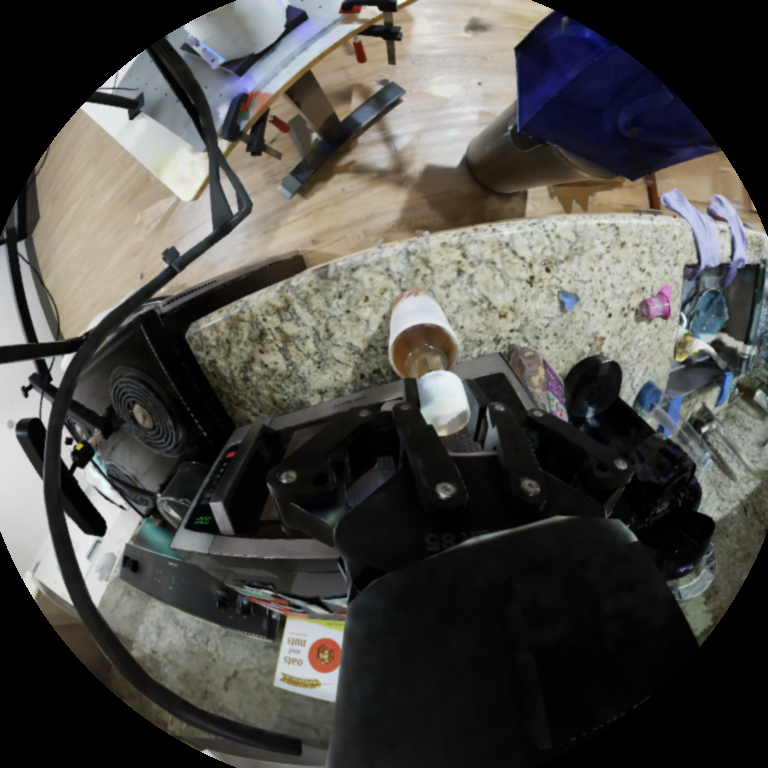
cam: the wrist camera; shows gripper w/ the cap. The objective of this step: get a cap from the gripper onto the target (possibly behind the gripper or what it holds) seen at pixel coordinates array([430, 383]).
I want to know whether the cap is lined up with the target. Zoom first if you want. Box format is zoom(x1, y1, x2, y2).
zoom(380, 310, 520, 450)
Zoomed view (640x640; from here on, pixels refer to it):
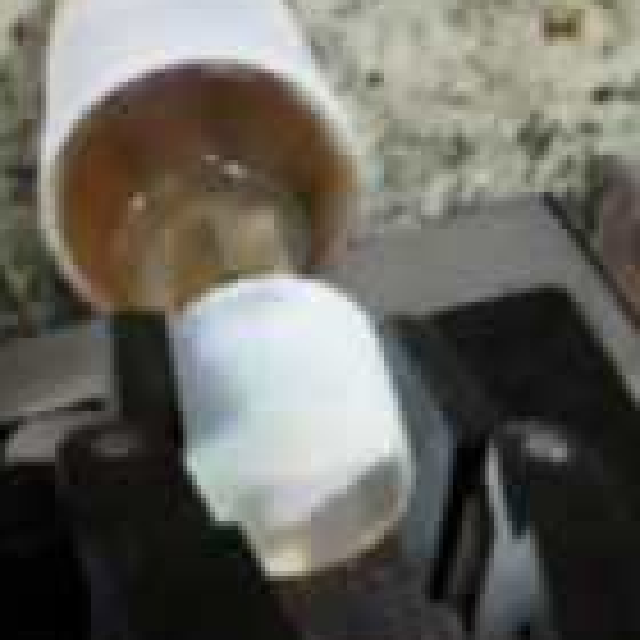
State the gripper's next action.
Swing the cap's back end 2° right and 8° closer to the camera, pivoting on its leading end. Move the cap 4 mm left and 17 mm farther from the camera. Then guide it straight on.
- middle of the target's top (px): (230, 334)
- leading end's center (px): (267, 368)
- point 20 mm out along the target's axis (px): (244, 403)
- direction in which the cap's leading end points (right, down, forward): [0.04, -0.64, 0.77]
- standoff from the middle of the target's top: 37 mm
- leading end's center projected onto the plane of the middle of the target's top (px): (235, 240)
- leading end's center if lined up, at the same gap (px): (257, 471)
